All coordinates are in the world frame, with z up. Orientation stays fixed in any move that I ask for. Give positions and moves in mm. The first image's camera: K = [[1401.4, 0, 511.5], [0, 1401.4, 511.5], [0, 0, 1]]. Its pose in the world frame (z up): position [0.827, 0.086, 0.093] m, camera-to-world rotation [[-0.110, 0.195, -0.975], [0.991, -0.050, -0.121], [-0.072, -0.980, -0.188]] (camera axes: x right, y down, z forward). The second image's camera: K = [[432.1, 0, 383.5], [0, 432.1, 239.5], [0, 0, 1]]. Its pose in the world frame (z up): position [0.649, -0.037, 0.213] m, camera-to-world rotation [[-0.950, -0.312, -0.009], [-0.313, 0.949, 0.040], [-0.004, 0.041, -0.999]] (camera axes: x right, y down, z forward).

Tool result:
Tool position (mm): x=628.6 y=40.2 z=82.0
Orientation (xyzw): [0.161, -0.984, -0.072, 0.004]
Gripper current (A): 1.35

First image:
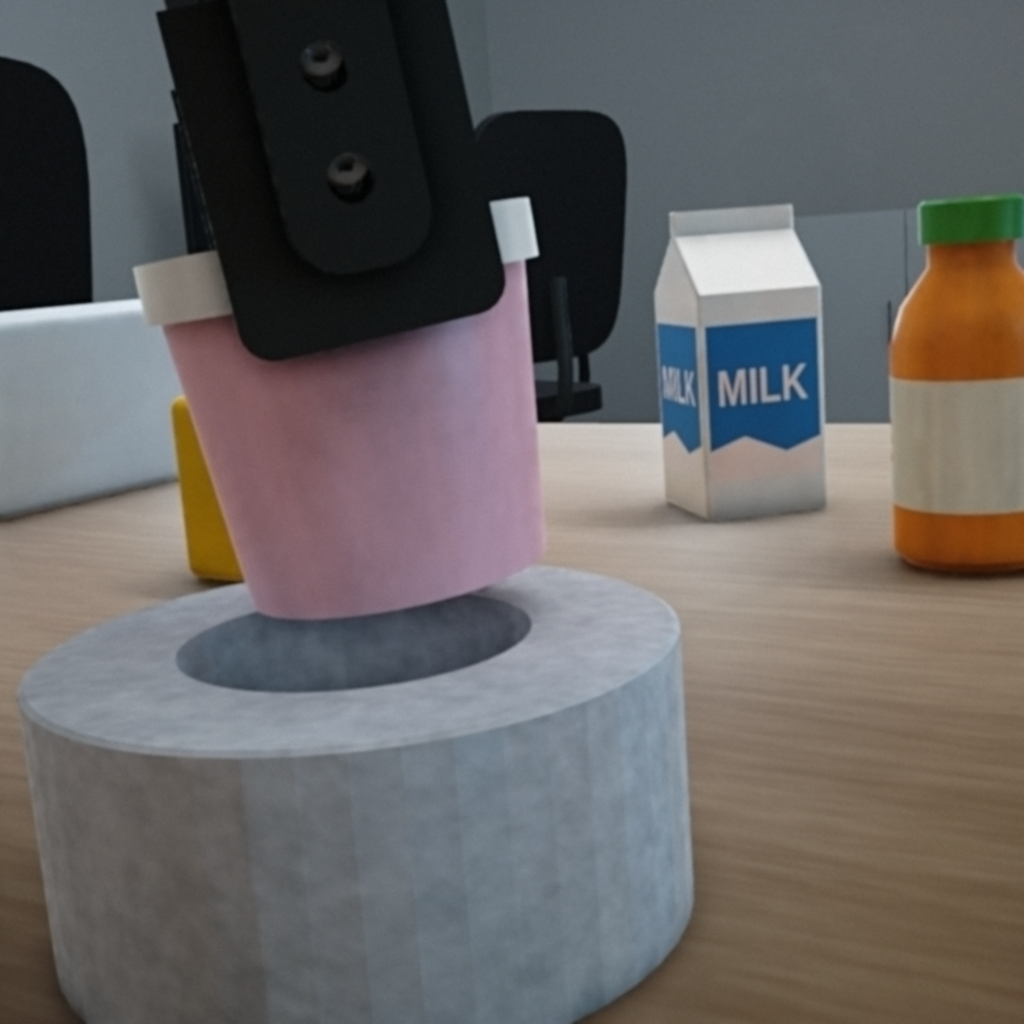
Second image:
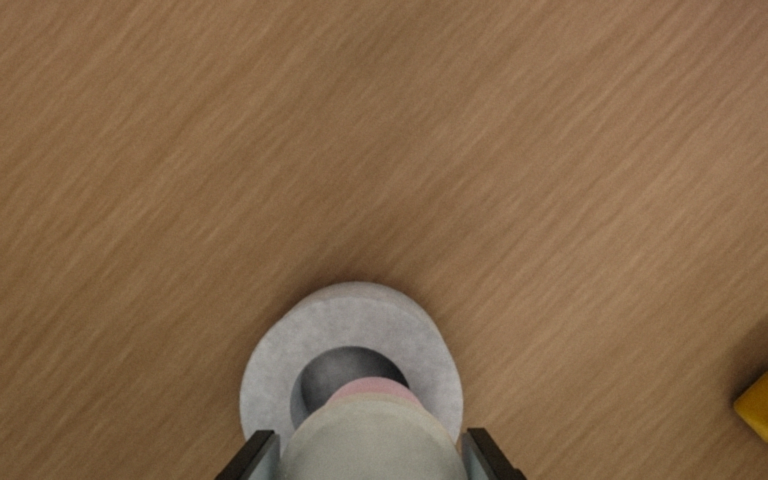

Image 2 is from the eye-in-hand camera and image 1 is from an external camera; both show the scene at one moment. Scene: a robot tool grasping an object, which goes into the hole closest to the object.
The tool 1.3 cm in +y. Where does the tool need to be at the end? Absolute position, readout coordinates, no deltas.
x=628.6 y=53.2 z=82.0

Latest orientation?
[0.161, -0.984, -0.072, 0.004]

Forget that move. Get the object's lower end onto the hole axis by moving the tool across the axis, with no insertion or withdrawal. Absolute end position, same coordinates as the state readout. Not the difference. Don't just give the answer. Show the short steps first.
Now at x=628.6 y=40.2 z=82.0
Move by x=11.3 y=-4.8 z=0.0
x: 628.6 + 11.3 = 639.9
y: 40.2 - 4.8 = 35.4
z: 82.0 + 0.0 = 82.0
=> x=639.9 y=35.4 z=82.0
